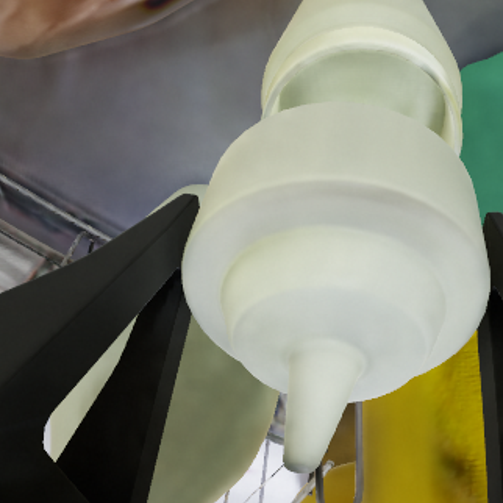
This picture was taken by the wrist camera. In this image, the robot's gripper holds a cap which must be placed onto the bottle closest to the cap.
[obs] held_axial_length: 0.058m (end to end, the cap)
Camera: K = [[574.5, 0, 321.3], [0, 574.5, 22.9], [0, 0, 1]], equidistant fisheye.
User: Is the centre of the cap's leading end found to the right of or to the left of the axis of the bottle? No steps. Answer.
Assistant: left
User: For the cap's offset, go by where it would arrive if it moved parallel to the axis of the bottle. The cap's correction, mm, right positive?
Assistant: 3.5 mm
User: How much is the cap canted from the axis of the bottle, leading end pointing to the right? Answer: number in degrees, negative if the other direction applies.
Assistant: 0.7
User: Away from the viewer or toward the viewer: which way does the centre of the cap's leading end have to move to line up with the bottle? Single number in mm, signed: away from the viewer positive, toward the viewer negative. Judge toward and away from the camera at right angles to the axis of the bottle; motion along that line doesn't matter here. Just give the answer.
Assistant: -5.2
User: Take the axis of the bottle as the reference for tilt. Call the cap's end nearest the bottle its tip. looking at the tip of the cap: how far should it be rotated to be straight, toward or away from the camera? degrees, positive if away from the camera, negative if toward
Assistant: +6.7°
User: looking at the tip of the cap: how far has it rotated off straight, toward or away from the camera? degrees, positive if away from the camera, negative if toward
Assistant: -6.7°
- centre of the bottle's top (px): [361, 141]
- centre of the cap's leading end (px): [341, 219]
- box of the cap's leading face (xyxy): [210, 101, 475, 309]
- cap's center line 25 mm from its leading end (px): [332, 310]
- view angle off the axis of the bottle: 24.2°
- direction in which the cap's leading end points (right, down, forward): [0.08, -0.33, 0.94]
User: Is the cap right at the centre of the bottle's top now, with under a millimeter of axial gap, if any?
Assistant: no
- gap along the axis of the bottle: 27.9 mm
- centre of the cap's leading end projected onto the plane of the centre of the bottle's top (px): [345, 160]
